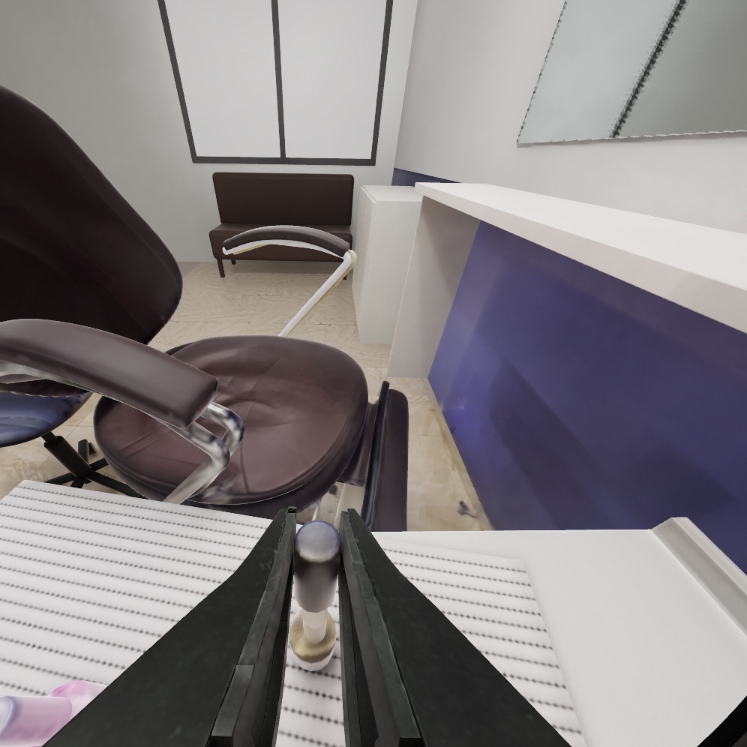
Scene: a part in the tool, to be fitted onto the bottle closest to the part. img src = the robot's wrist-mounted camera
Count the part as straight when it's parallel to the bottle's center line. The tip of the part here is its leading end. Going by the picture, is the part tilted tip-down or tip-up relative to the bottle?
tip-down
